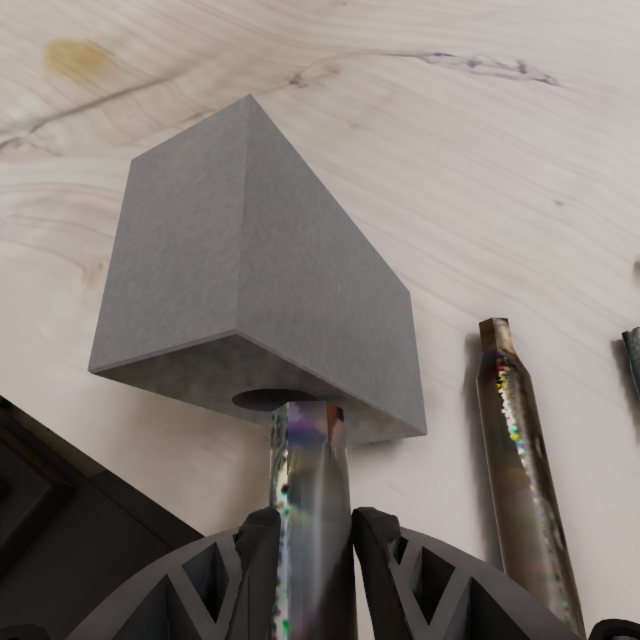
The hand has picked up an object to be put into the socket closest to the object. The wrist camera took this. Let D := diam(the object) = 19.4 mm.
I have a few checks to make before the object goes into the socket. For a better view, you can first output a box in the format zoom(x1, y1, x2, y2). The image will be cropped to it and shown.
zoom(90, 300, 430, 640)
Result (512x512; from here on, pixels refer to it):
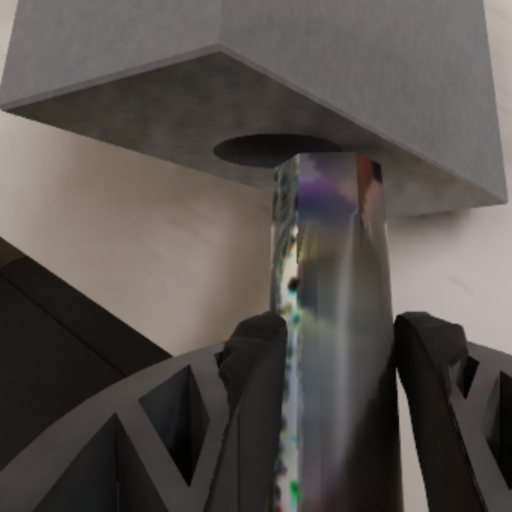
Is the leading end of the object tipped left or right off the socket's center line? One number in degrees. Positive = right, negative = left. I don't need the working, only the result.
-1
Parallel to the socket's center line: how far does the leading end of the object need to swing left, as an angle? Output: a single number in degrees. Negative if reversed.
-1
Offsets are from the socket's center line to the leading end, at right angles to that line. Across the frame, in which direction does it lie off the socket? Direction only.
right
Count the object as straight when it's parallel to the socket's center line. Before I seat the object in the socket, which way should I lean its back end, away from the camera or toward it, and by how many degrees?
Away from the camera, by 2 degrees.
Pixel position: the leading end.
[328, 166]
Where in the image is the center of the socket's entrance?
[278, 152]
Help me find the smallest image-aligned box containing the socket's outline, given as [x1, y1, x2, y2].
[213, 133, 342, 168]
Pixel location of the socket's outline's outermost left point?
[213, 152]
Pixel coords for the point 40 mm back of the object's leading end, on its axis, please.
[334, 435]
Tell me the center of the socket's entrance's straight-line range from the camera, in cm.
11.7 cm
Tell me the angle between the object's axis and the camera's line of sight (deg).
74°
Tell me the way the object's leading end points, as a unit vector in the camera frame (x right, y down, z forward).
[-0.04, -0.89, 0.46]
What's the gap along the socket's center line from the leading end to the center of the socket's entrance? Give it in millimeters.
1.8 mm
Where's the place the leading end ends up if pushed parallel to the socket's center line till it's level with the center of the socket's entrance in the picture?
[327, 155]
